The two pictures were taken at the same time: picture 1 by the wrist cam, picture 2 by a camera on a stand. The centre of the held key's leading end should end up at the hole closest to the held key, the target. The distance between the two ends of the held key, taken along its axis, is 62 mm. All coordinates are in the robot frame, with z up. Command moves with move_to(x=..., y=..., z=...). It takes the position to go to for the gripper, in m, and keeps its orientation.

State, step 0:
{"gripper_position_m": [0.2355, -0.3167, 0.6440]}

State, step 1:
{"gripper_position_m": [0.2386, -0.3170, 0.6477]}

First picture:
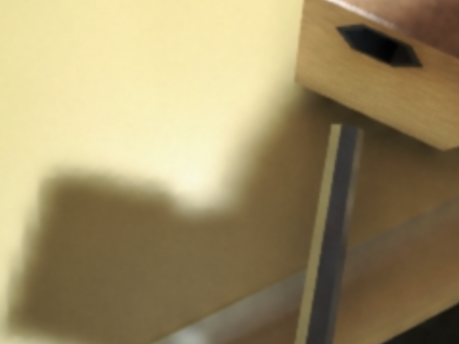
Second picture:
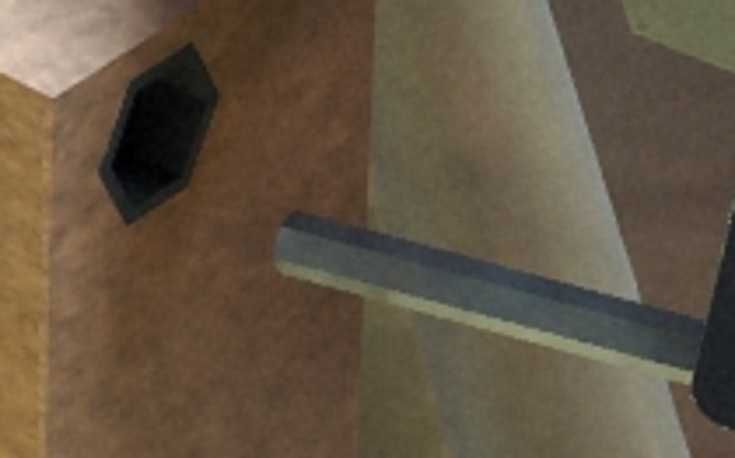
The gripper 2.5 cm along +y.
move_to(x=0.2386, y=-0.2920, z=0.6477)
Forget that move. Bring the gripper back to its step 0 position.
move_to(x=0.2355, y=-0.3167, z=0.6440)
